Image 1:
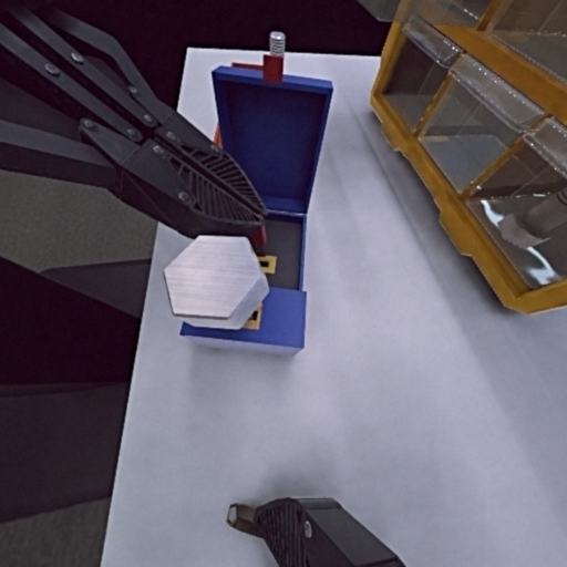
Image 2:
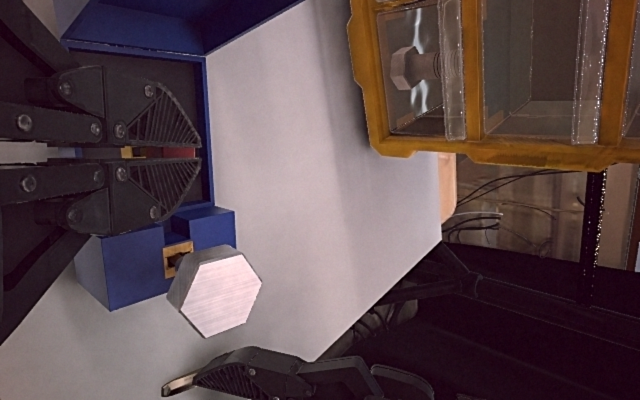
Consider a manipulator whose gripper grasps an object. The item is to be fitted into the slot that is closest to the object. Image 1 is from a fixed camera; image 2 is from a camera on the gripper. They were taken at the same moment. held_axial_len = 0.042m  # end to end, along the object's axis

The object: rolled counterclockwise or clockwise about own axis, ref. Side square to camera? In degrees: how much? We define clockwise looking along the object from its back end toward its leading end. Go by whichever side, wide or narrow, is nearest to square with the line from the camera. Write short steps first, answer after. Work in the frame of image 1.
Across its leading end, its midline runs from (252, 254) to (265, 255)
Square to the camera, that would run from (252, 256) to (265, 253)
So it's rolled about 24° clockwise
So: clockwise, 24 degrees

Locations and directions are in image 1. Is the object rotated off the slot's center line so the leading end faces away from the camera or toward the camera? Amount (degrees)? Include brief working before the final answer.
If it were straight, the object would be seen about 33° from end-on
It's seen about 38° from end-on
Its back end leans 38 - 33 = 5° away from the camera, so its leading end points toward the camera
So: toward, 5 degrees

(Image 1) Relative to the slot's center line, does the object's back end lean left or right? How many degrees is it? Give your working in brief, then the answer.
Leading end at (259, 254)
20 mm back along its center line: (255, 239)
If it were straight, that would be at (258, 240)
The difference has a component of 2.5 px left
At about 1.31 px/mm, that's 2.5 / 1.31 = 1.9 mm
Its back end leans asin(1.9 / 20) = 5° that way, so its leading end points right
So: left, 5 degrees

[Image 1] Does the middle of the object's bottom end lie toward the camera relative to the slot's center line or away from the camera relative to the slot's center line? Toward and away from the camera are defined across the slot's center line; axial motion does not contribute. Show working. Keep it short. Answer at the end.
Image 1: leading end at (259, 254), slot at (261, 263)
Image 2: leading end at (151, 152), slot at (144, 151)
Let g be the gap along the axis, d the offset away from image 1's camera, and s the offset to the right in image 1
s ≈ -1.5 mm
In image 1 it looks 7.1 mm out along the axis: 0.52 g + 0.86 d + 0.01 s = 7.1
In image 2 it looks 3.2 mm out along the axis: 0.39 g - 0.36 d + 0.85 s = 3.2
Solving: g = 12.3 mm, d = 0.9 mm
So: away

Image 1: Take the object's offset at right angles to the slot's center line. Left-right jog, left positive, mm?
-1.5 mm

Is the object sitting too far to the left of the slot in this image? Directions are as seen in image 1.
Yes
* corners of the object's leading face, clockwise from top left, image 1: (253, 252), (266, 253), (265, 257), (252, 256)
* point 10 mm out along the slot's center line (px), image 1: (261, 257)
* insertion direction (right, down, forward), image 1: [-0.07, 0.43, 0.90]
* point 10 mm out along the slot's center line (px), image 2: (152, 152)
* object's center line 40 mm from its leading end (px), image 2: (177, 152)
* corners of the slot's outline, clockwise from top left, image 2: (130, 145), (156, 144), (157, 157), (132, 159)
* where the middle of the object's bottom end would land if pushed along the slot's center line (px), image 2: (141, 150)
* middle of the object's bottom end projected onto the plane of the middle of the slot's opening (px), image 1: (259, 262)
